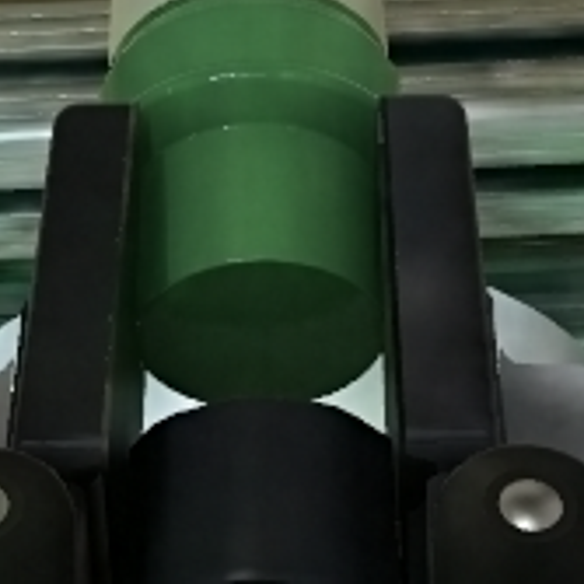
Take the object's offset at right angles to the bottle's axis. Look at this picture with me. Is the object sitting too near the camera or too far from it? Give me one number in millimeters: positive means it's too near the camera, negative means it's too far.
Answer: -3.1 mm

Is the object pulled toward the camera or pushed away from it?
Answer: pushed

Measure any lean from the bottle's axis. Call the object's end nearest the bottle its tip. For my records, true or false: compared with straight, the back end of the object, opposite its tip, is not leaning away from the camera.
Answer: True

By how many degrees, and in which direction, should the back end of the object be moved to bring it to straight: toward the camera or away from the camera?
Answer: 2°, away from the camera
